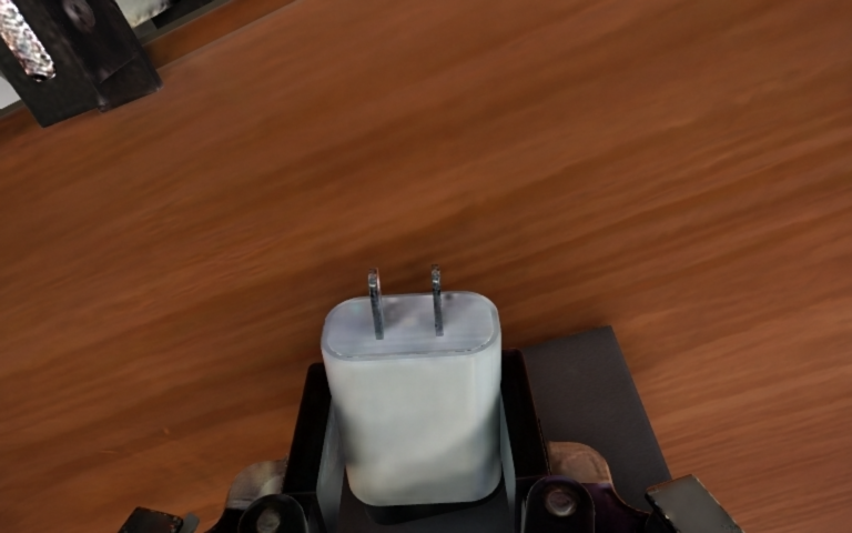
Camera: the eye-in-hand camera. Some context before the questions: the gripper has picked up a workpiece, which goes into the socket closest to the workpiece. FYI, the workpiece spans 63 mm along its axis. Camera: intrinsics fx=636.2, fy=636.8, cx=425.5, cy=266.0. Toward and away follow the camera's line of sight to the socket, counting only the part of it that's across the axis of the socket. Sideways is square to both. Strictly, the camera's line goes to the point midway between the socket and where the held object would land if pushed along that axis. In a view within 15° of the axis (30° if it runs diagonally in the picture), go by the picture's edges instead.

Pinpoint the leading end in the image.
(424, 466)
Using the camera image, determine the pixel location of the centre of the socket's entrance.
(433, 476)
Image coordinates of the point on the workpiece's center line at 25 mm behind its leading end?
(417, 397)
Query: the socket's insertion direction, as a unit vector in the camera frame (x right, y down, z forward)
[0.33, 0.79, 0.53]
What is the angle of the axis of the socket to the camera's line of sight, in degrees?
42
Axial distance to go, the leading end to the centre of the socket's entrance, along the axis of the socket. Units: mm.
7.7 mm
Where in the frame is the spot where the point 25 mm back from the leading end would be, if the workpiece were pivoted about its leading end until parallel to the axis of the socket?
(390, 401)
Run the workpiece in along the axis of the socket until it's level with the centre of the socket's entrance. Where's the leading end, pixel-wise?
(434, 484)
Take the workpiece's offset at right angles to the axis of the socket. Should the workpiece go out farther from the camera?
Yes
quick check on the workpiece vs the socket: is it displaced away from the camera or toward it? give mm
toward the camera, 2.7 mm
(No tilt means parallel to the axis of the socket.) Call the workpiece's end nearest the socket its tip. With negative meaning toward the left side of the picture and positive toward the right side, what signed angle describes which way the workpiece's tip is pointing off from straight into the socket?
-14°
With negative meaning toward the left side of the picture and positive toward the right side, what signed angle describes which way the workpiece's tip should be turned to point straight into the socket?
+14°
